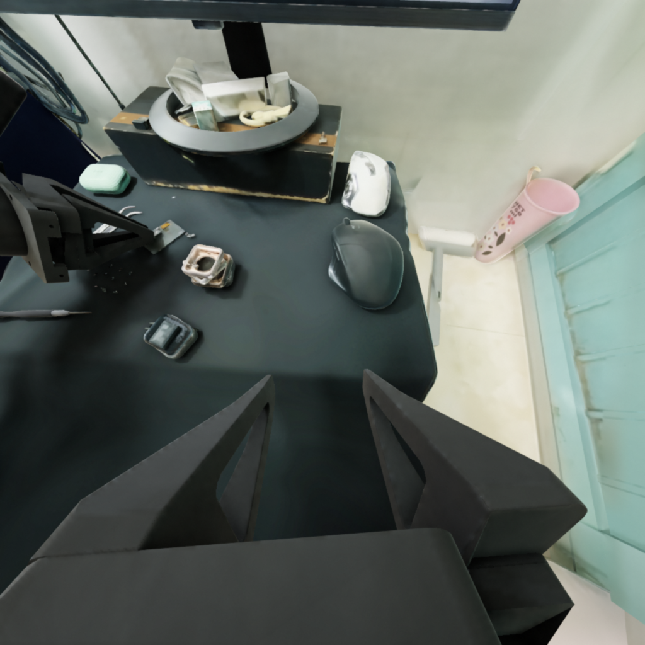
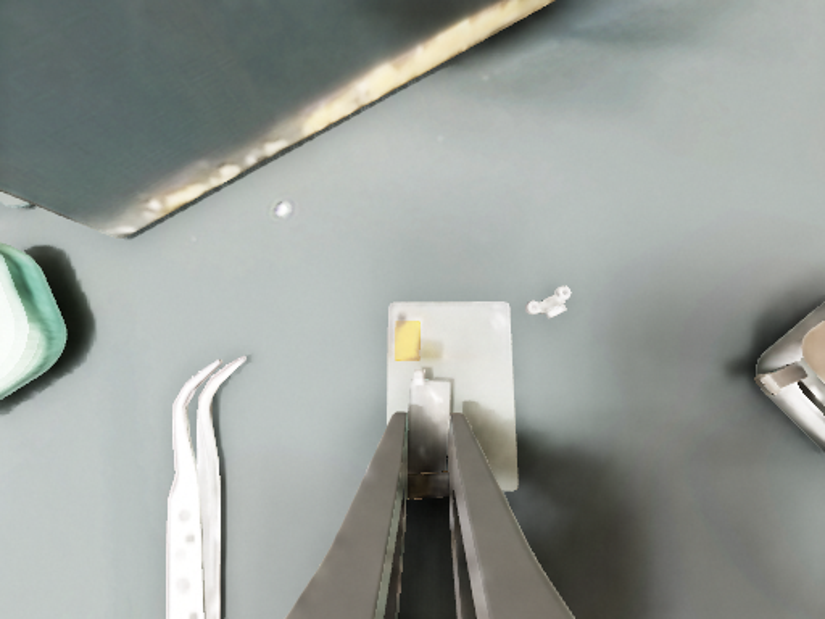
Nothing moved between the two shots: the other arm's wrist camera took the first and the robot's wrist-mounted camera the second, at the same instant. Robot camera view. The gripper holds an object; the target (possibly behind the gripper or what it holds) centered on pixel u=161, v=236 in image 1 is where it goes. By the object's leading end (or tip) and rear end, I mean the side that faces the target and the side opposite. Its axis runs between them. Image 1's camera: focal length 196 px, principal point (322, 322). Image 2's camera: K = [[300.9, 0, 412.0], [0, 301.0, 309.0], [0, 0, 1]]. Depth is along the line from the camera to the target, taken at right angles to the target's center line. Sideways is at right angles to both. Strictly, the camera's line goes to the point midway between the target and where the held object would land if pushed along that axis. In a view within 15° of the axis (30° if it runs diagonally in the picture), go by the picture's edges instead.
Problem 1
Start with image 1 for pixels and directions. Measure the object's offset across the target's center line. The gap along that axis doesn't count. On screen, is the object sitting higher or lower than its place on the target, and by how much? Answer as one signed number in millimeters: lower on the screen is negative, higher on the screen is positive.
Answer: -11.3 mm
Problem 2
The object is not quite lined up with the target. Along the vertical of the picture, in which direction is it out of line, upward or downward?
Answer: Downward
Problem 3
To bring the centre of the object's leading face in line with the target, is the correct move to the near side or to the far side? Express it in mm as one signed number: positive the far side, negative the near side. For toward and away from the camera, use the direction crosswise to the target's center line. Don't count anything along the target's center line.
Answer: -5.3
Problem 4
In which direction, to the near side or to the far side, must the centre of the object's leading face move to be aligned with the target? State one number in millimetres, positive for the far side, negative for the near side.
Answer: -5.3
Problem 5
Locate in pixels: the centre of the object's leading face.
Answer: (151, 237)
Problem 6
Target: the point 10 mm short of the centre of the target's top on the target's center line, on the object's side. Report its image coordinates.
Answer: (156, 230)
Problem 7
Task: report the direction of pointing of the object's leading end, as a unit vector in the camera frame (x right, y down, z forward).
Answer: [-0.02, 0.34, 0.94]
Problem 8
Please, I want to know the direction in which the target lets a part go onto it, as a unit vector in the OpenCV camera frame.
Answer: [0.00, 0.35, 0.94]
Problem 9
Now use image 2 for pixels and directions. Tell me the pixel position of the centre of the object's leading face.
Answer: (428, 434)
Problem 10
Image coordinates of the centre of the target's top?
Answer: (449, 391)
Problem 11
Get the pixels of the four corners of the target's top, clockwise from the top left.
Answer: (387, 301), (510, 300), (519, 492), (384, 488)
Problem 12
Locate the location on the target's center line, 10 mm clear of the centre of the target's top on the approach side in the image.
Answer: (452, 395)
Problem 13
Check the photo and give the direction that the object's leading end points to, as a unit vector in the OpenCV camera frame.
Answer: [0.04, 0.16, 0.99]
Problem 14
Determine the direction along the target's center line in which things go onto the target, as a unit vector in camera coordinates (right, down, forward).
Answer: [0.06, 0.16, 0.99]
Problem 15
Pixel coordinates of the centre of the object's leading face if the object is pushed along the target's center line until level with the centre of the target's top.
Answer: (428, 432)
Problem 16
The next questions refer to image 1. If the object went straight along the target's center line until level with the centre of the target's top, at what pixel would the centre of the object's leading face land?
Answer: (152, 239)
